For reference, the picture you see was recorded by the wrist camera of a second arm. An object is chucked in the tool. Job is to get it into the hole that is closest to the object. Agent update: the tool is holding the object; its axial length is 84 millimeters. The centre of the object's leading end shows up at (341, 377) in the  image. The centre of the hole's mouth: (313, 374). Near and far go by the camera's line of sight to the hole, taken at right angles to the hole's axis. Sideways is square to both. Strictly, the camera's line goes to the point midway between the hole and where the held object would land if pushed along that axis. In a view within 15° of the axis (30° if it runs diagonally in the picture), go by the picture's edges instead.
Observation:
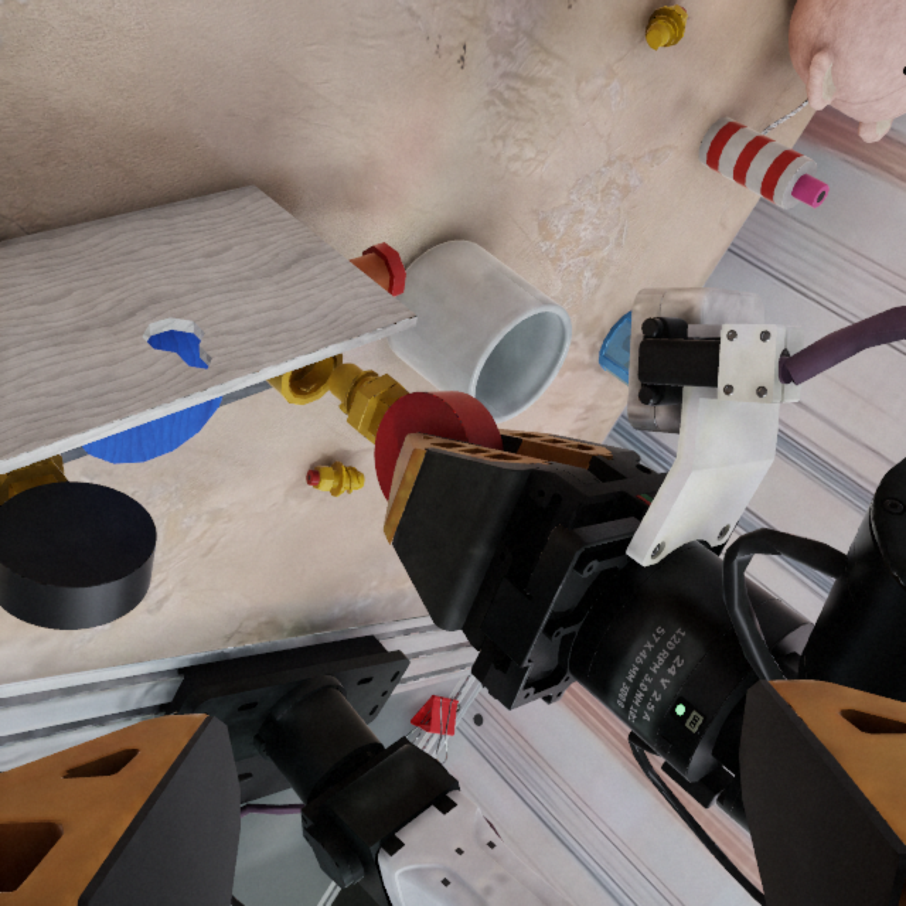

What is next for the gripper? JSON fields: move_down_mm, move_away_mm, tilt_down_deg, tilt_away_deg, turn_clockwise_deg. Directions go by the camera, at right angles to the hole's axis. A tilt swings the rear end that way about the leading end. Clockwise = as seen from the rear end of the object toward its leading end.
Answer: {"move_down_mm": 6.8, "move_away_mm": -4.5, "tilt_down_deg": 2, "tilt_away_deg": 3, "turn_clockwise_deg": 0}
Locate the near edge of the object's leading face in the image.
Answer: (332, 369)
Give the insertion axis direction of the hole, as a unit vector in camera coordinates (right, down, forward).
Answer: [-0.65, -0.57, 0.51]
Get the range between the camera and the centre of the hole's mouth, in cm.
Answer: 39.0 cm
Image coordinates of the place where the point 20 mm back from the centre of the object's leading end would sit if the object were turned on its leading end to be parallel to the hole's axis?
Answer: (371, 404)
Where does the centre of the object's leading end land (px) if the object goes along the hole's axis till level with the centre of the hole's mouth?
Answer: (329, 366)
